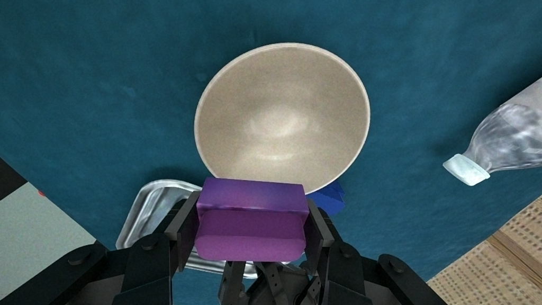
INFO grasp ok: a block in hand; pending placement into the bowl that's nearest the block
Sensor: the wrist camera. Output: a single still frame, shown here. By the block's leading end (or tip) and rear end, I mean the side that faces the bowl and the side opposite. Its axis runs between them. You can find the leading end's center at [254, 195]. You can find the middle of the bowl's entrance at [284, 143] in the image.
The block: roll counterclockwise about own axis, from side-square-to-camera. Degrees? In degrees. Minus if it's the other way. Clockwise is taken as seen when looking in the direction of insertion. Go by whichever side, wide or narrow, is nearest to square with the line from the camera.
-1

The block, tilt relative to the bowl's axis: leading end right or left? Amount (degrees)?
4° right

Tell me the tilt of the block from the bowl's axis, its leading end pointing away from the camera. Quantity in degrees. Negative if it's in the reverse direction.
0

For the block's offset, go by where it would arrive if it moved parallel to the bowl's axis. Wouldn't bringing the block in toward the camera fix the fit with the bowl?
Yes
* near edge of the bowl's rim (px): [280, 48]
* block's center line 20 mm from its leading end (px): [252, 222]
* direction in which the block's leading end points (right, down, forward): [-0.02, -0.59, 0.81]
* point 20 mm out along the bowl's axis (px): [288, 161]
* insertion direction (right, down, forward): [-0.08, -0.58, 0.81]
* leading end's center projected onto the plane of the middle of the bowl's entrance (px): [253, 174]
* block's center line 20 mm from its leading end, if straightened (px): [254, 222]
